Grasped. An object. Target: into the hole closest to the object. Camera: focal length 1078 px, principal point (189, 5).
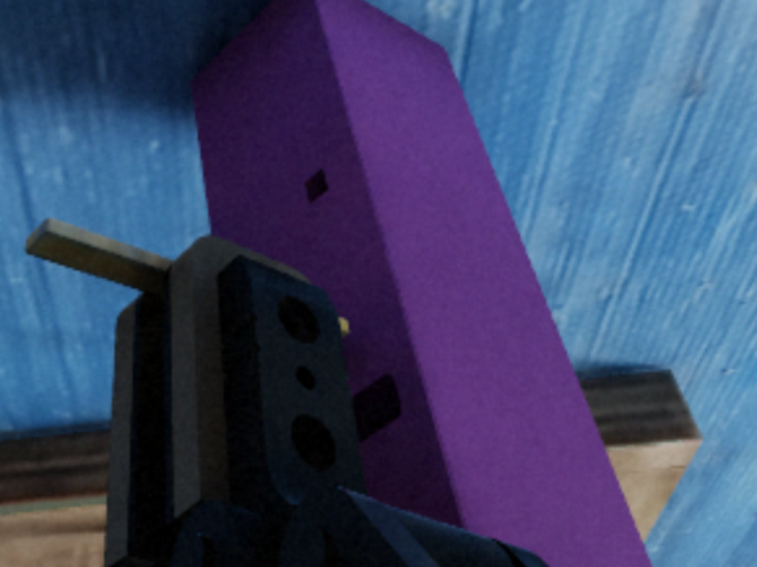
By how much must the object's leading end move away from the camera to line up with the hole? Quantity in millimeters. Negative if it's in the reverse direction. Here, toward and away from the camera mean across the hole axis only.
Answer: -8.5
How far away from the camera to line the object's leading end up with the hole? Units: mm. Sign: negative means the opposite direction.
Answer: -8.5
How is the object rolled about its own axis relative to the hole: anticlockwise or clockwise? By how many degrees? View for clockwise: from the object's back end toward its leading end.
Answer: 9° clockwise
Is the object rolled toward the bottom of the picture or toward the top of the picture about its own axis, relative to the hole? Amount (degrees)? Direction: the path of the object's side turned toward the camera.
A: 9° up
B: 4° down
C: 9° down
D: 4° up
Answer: C
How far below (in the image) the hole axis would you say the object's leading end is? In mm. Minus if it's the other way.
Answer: -8.4
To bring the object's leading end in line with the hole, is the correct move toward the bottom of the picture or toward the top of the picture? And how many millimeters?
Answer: 8.4 mm down
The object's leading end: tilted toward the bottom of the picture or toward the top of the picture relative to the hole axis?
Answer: up
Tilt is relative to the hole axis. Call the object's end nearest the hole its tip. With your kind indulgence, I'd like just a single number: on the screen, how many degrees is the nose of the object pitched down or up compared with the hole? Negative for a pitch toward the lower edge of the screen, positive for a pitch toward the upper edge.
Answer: +2°
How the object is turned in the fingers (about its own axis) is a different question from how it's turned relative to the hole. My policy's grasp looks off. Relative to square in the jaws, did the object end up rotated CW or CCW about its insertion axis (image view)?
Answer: CW
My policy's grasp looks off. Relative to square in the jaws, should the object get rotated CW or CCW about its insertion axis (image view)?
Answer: CCW
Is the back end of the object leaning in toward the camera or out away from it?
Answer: away
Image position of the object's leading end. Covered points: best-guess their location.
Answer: (339, 336)
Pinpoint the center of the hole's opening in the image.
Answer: (369, 410)
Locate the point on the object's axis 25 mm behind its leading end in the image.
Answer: (202, 291)
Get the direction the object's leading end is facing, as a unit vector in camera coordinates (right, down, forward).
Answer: [0.83, 0.38, 0.41]
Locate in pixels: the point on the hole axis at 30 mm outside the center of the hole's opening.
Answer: (205, 354)
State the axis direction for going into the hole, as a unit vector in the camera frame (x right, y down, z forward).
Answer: [0.78, 0.42, 0.46]
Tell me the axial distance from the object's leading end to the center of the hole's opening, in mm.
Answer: 1.7
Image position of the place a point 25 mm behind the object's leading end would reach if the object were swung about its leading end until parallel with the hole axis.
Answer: (210, 287)
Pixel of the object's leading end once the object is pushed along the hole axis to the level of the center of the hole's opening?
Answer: (347, 339)
